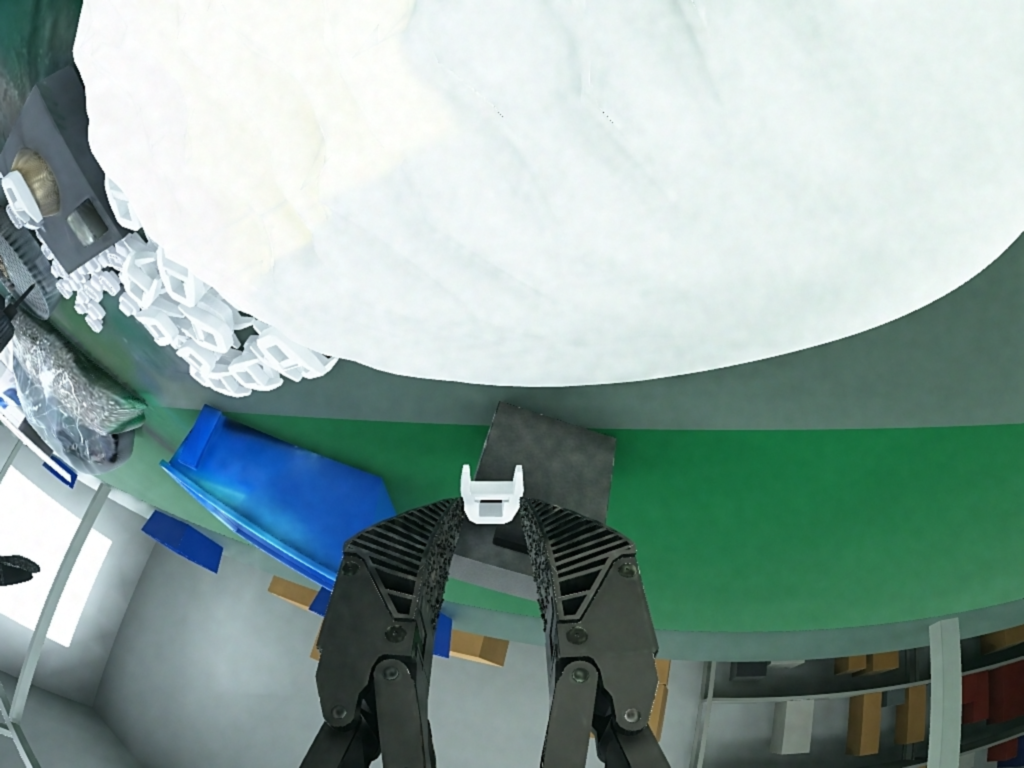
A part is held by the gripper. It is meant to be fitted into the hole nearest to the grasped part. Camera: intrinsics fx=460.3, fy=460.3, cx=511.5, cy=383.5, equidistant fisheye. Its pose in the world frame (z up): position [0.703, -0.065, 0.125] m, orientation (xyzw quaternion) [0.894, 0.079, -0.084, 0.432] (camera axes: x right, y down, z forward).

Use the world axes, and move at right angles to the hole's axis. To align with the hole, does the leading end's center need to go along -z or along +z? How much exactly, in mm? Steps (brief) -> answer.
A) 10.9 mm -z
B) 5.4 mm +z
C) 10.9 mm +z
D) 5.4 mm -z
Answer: Move right ≈ 14.5 mm, along [0.96, -0.15, -0.22]
Move down in the image ≈ 8.9 mm, along [0.22, -0.03, 0.97]
z: 14.5 × -0.22 + 8.9 × 0.97 = 5.4 mm
Final answer: B
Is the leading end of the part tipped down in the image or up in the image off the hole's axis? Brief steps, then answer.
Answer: Leading end at (490,517)
20 mm back along its center line: (491,488)
If it were straight, that would be at (499,499)
The difference has a component of 11.8 px up in the image
At about 2.5 px/mm, that's 11.8 / 2.5 = 4.7 mm
Its back end leans asin(4.7 / 20) = 14° that way, so its leading end points down in the image
Final answer: down
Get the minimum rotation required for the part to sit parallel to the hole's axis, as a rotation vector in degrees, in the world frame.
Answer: [11, -2, -11]
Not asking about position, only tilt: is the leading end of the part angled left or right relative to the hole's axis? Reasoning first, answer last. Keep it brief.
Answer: Leading end at (490,517)
20 mm back along its center line: (491,488)
If it were straight, that would be at (499,499)
The difference has a component of 7.5 px left
At about 2.69 px/mm, that's 7.5 / 2.69 = 2.8 mm
Its back end leans asin(2.8 / 20) = 8° that way, so its leading end points right
Final answer: right
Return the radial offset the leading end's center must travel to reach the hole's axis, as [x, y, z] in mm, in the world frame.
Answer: [16.0, -2.4, 5.4]
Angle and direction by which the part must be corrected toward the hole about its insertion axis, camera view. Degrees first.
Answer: 15° clockwise
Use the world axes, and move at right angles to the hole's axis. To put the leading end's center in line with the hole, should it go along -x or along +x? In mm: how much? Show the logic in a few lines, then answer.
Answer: Move right ≈ 14.5 mm, along [0.96, -0.15, -0.22]
Move down in the image ≈ 8.9 mm, along [0.22, -0.03, 0.97]
x: 14.5 × 0.96 + 8.9 × 0.22 = 15.9 mm
Final answer: +x, 15.9 mm
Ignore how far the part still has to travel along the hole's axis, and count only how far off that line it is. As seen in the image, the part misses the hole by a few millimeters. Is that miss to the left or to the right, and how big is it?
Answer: To the left, 14.5 mm
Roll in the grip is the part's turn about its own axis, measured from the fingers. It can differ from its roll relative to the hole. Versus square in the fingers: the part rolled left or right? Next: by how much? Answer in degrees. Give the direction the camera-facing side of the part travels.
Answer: right, 2 degrees
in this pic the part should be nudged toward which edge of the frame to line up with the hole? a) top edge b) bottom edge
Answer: b
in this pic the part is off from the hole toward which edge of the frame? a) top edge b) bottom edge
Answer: a
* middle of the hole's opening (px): (524,541)
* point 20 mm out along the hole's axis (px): (537,527)
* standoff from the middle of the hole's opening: 1.8 mm
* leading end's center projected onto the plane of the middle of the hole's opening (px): (489,518)
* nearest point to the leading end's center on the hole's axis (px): (525,540)
